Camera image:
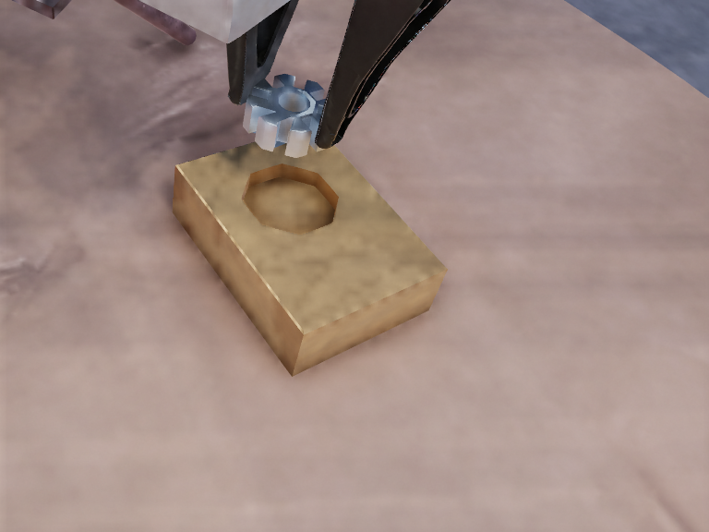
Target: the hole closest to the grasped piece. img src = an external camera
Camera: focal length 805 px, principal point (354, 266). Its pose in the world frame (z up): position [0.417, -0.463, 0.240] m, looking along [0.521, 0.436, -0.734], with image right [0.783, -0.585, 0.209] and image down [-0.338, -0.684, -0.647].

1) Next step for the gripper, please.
Shift the grasped piece 6 mm right and 9 mm closer to the camera. Then slide it straight in.
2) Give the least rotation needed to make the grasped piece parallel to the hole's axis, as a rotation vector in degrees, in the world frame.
[0, 0, 0]
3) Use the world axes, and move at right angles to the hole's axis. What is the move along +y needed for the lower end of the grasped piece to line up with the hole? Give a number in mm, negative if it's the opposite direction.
-11
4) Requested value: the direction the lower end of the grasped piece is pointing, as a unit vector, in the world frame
[0.00, 0.01, -1.00]
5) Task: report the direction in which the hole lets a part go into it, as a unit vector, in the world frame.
[0.00, 0.00, -1.00]
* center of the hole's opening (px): (290, 197)
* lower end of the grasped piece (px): (287, 127)
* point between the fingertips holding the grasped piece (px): (284, 120)
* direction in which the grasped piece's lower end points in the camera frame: [-0.22, 0.64, 0.73]
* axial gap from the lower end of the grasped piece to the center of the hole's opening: 25 mm
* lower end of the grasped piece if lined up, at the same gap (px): (301, 147)
